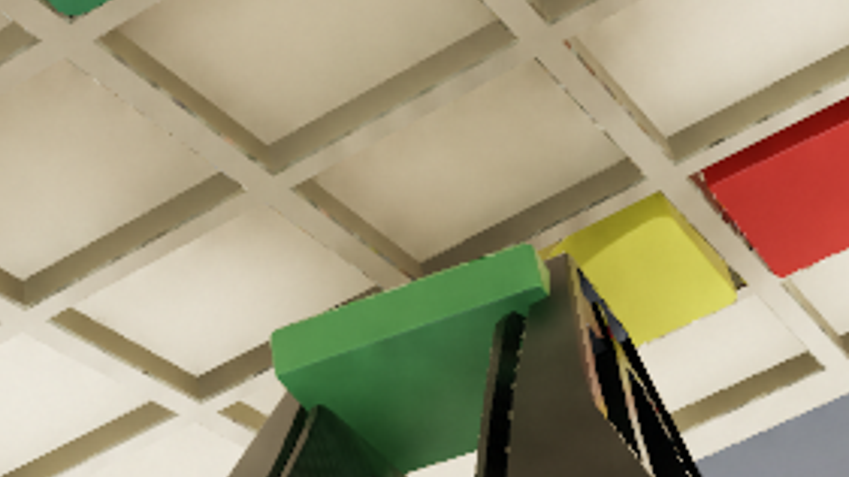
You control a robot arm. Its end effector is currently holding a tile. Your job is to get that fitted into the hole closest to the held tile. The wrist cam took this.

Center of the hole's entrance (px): (476, 183)
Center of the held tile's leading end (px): (442, 347)
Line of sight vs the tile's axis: 59°
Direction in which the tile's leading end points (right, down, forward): [-0.16, -0.78, 0.61]
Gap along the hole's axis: 15.7 mm
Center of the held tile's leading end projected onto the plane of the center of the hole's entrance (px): (406, 212)

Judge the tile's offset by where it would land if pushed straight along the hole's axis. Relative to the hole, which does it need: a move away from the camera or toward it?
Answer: toward

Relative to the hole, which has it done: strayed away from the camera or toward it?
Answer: away

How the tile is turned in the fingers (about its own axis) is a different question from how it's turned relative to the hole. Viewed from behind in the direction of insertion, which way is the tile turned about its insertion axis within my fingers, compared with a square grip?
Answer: Clockwise

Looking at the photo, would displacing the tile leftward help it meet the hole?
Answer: No

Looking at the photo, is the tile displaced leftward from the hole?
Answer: Yes

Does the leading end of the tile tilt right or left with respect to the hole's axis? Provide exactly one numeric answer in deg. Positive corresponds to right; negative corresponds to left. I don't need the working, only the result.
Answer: 3

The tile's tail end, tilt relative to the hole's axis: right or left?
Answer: Left

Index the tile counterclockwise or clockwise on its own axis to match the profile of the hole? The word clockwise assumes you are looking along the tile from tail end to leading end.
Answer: Counterclockwise

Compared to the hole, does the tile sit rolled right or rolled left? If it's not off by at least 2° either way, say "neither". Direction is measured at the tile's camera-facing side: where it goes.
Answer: Right

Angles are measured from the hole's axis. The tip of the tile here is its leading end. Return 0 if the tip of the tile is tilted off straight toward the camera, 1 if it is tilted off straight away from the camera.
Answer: 1

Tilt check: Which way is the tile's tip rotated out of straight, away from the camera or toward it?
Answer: The tip is rotated 2° away from the camera.

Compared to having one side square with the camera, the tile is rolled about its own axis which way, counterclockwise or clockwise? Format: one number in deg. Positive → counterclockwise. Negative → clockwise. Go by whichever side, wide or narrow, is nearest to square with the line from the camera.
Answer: 13
